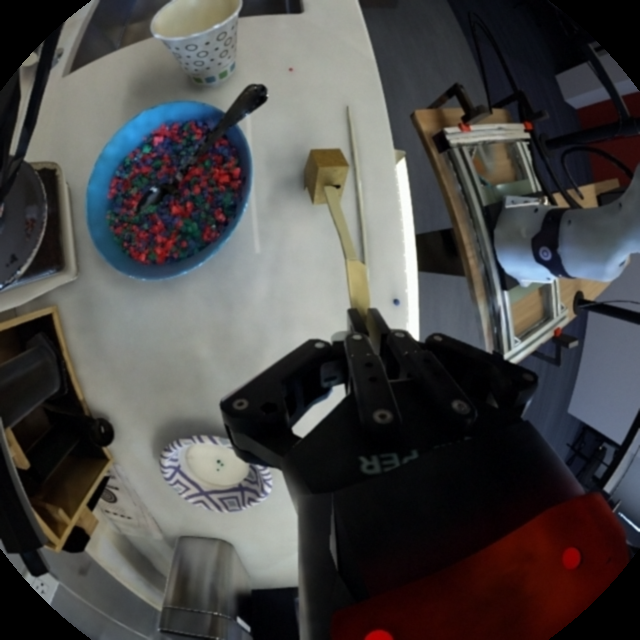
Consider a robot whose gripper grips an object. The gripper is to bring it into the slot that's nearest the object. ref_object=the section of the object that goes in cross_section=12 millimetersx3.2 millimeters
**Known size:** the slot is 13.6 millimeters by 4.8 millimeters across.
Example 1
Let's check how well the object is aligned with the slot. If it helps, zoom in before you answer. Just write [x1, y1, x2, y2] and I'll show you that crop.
[280, 160, 380, 260]
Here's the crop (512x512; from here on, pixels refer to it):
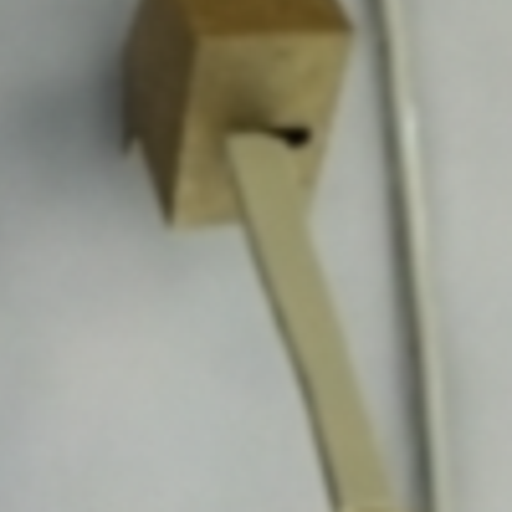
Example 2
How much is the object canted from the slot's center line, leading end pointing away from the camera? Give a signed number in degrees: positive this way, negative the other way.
5
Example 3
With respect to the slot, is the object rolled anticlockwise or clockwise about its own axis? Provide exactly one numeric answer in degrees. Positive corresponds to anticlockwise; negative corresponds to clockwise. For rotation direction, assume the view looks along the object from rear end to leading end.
-5
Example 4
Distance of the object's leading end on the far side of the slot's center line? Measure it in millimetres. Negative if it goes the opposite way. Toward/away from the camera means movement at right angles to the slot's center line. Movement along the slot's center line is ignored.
-4.8
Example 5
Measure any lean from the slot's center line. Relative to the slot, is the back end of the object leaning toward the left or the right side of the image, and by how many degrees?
Toward the left side, 5 degrees
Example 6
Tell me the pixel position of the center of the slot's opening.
(271, 138)
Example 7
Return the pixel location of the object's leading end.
(250, 135)
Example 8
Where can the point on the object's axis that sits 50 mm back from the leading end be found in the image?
(301, 341)
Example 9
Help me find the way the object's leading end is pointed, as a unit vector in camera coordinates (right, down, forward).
[-0.13, -0.92, 0.37]
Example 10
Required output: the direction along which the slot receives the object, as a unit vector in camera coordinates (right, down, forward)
[-0.24, -0.92, 0.31]
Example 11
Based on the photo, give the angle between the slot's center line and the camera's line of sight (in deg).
46°
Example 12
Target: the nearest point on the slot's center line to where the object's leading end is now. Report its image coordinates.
(274, 146)
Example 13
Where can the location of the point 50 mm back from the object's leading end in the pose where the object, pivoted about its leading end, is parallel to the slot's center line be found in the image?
(333, 347)
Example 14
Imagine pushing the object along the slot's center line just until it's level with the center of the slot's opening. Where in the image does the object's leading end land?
(247, 127)
